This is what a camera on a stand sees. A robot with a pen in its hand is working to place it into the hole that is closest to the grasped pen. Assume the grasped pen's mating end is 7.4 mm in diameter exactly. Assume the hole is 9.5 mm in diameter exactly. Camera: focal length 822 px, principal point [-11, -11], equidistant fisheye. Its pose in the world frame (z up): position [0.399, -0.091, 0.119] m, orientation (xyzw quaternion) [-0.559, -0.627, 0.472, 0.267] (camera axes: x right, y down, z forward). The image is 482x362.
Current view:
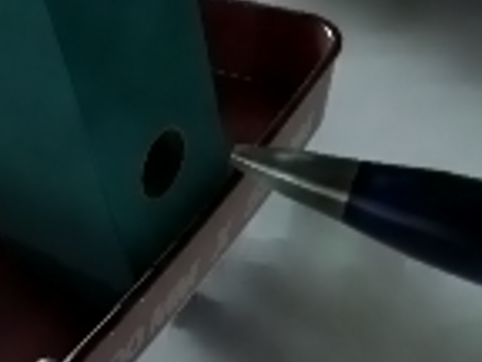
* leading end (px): [233, 154]
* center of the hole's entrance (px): [163, 163]
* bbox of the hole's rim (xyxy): [142, 128, 183, 198]
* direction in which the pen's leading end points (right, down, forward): [-0.80, -0.22, 0.55]
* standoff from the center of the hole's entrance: 10.7 mm
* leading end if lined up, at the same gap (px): [234, 188]
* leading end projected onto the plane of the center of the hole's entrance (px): [160, 130]
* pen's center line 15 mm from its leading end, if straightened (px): [348, 190]
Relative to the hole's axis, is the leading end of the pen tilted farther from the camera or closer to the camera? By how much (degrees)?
11 degrees closer
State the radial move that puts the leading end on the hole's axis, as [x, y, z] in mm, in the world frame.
[0.0, 0.0, -5.3]
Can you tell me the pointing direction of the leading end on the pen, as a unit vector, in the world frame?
[-0.39, -0.91, 0.13]
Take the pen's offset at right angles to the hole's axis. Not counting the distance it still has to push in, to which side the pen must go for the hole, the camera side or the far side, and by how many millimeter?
To the far side, 3.7 mm.
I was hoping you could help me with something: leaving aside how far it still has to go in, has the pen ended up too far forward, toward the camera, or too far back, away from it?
forward
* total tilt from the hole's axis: 11 degrees
